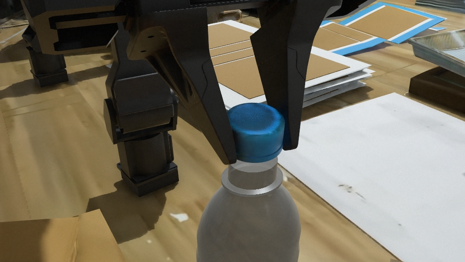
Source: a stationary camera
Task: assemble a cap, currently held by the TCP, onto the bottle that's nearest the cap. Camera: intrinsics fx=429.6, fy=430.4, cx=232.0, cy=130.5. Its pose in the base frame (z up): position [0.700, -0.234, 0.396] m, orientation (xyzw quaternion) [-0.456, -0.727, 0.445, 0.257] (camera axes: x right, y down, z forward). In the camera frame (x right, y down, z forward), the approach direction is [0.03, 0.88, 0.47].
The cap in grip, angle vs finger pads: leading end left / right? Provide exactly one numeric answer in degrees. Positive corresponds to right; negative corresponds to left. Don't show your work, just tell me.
1
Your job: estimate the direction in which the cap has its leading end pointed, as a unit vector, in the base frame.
[-0.09, -0.12, -0.99]
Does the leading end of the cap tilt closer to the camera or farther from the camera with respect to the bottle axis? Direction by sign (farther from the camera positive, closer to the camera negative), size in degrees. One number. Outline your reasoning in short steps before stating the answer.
Leading end at (252, 143)
10 mm back along its center line: (253, 127)
If it were straight, that would be at (252, 126)
The difference has a component of 1.2 px closer to the camera
At about 0.91 px/mm, that's 1.2 / 0.91 = 1.3 mm
Its rear end leans asin(1.3 / 10) = 7° that way, so its leading end points farther from the camera
So: 7
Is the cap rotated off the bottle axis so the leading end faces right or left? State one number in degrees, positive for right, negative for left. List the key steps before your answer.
Leading end at (252, 143)
10 mm back along its center line: (253, 127)
If it were straight, that would be at (252, 126)
The difference has a component of 1.3 px right
At about 1.95 px/mm, that's 1.3 / 1.95 = 0.7 mm
Its rear end leans asin(0.7 / 10) = 4° that way, so its leading end points left
So: -4
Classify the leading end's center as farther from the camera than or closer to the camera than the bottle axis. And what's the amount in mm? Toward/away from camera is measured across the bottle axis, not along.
2.4 mm farther
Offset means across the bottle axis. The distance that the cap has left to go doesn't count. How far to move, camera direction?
2.4 mm toward the camera.
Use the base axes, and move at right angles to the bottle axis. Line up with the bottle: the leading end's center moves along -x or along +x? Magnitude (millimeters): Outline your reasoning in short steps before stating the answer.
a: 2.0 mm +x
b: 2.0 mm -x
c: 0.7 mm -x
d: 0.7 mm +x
Move right ≈ 0.4 mm, along [-0.42, 0.91, 0.00]
Move farther from the camera ≈ -2.4 mm, along [-0.91, -0.42, 0.00]
x: 0.4 × -0.42 + -2.4 × -0.91 = 2.0 mm
So: a
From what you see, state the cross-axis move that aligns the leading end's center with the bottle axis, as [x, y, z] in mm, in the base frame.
[2.0, 1.3, 0.0]
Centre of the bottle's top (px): (253, 158)
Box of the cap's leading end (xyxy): [221, 125, 282, 163]
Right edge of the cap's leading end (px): (282, 144)
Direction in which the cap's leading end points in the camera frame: [-0.03, 0.81, 0.59]
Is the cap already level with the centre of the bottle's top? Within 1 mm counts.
No
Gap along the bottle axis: 8.0 mm
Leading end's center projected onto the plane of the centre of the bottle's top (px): (252, 156)
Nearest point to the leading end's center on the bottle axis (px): (253, 145)
